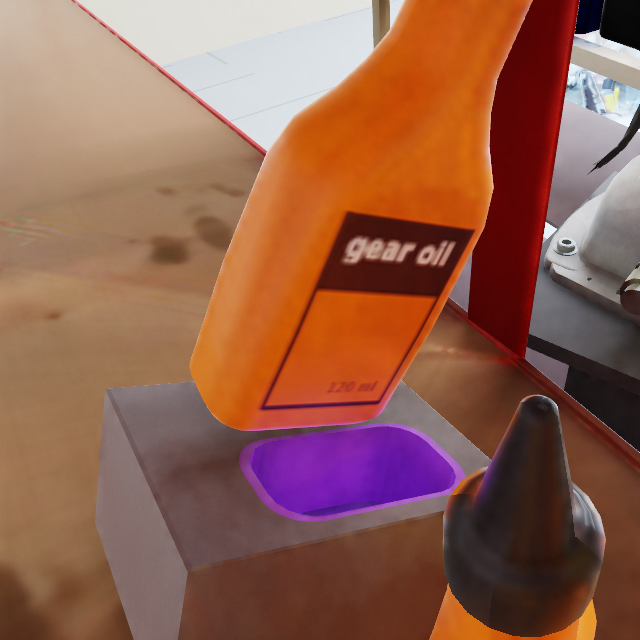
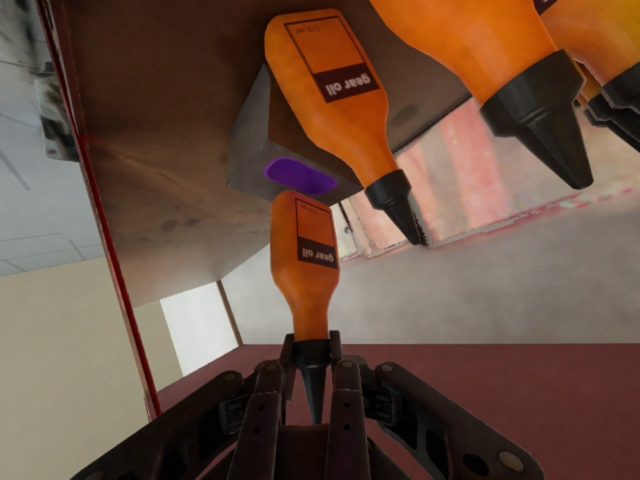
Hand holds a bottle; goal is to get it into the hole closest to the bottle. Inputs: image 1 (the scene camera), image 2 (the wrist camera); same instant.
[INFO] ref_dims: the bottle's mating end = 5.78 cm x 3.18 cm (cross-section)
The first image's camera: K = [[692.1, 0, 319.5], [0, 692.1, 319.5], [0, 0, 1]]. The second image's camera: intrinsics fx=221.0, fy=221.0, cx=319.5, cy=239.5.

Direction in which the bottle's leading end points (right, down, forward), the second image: [-0.09, -0.86, 0.50]
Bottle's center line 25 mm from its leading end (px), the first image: [318, 324]
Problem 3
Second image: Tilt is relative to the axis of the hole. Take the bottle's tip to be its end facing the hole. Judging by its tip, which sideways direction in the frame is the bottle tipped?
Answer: Left
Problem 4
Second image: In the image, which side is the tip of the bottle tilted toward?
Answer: Left
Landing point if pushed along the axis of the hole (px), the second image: [302, 193]
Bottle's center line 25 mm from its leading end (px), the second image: [304, 228]
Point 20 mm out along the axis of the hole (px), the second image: [302, 200]
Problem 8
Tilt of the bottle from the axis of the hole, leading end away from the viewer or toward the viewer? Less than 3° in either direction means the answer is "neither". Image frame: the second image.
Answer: Away
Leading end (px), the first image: [286, 394]
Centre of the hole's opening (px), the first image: [355, 466]
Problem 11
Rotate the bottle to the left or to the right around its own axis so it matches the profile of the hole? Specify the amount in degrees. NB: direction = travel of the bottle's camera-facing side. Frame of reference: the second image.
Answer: 2° right
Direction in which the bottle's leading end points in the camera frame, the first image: [-0.36, 0.79, 0.50]
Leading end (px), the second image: [302, 205]
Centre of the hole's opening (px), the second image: [302, 179]
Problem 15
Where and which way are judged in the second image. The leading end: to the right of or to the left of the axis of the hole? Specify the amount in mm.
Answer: 0.3 mm right
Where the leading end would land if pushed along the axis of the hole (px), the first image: [278, 433]
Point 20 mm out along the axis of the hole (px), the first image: [371, 404]
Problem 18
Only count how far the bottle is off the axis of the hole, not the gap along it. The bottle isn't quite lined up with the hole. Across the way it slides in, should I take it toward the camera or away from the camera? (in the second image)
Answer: toward
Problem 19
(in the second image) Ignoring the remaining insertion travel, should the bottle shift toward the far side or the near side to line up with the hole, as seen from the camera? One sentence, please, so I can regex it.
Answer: It should shift toward the near side.
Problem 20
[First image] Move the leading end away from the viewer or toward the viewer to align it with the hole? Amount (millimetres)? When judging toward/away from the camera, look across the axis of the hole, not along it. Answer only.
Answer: 7.4 mm toward
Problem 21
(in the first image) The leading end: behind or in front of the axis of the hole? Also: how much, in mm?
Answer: 7.4 mm behind
